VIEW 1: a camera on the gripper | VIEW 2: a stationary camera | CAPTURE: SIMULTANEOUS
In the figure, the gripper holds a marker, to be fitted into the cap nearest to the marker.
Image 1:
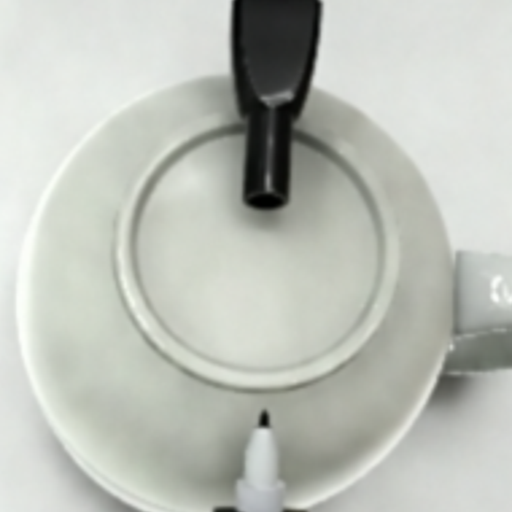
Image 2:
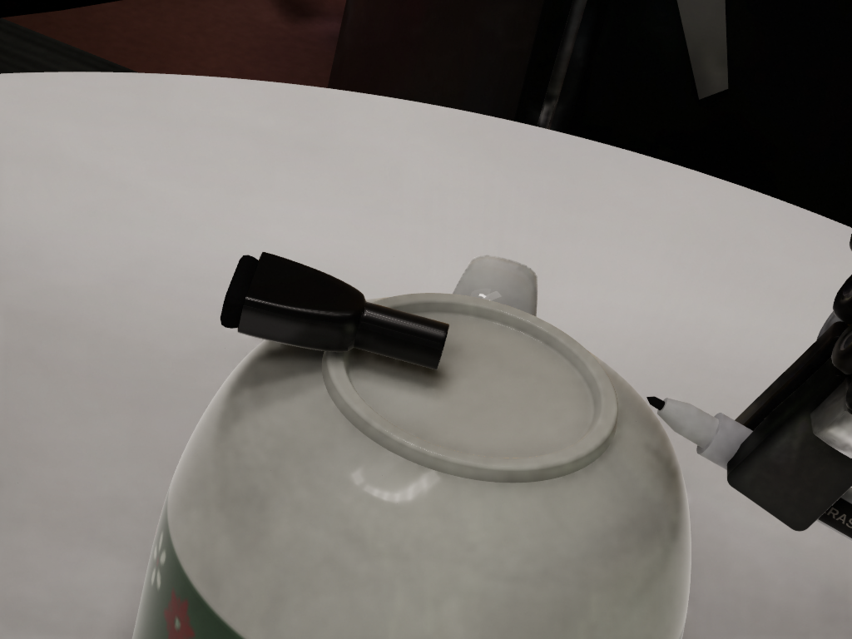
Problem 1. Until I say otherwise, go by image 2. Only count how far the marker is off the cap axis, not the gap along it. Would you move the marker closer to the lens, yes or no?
Yes

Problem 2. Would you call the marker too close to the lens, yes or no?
No

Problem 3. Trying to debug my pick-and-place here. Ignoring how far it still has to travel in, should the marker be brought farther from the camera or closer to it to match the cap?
Closer

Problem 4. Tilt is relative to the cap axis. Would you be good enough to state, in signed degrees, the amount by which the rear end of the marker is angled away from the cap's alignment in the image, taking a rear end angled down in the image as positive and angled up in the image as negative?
+14°

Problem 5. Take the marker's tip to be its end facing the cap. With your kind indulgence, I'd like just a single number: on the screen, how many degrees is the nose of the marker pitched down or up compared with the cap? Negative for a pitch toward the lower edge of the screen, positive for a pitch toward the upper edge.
+14°

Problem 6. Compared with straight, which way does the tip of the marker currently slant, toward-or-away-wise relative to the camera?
Toward the camera

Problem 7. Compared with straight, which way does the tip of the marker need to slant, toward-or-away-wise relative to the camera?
Away from the camera

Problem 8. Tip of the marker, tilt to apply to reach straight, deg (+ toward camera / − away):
-13°

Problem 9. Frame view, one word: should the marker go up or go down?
down

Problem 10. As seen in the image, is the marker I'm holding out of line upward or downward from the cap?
upward

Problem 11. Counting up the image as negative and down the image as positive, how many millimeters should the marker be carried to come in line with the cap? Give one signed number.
+1.1 mm
